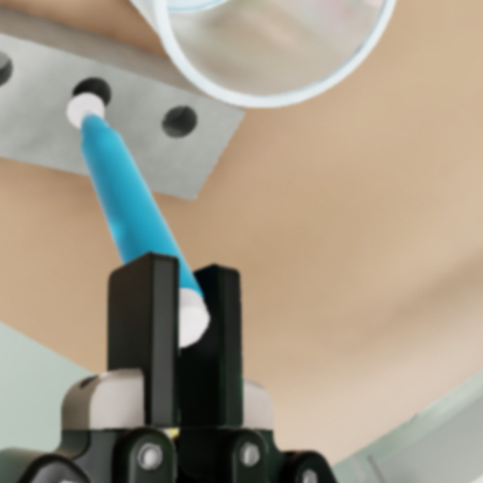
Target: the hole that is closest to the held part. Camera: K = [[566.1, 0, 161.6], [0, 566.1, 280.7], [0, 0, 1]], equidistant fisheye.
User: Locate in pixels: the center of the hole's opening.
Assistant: (91, 95)
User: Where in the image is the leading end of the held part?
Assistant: (84, 108)
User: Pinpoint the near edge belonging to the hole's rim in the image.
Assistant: (84, 79)
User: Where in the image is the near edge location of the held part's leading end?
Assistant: (78, 94)
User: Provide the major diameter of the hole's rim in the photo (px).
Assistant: 40 px
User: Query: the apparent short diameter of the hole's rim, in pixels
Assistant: 35 px
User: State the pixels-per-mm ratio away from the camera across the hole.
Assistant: 2.0
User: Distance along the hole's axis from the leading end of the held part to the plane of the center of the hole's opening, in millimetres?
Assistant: 13 mm
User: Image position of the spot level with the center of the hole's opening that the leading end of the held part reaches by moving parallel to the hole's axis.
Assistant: (79, 95)
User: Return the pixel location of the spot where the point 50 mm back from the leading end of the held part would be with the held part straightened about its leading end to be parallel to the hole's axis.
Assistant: (112, 177)
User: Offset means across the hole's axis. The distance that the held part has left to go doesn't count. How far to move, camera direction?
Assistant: 3 mm away from the camera.
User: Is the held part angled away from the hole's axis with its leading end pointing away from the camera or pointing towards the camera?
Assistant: away
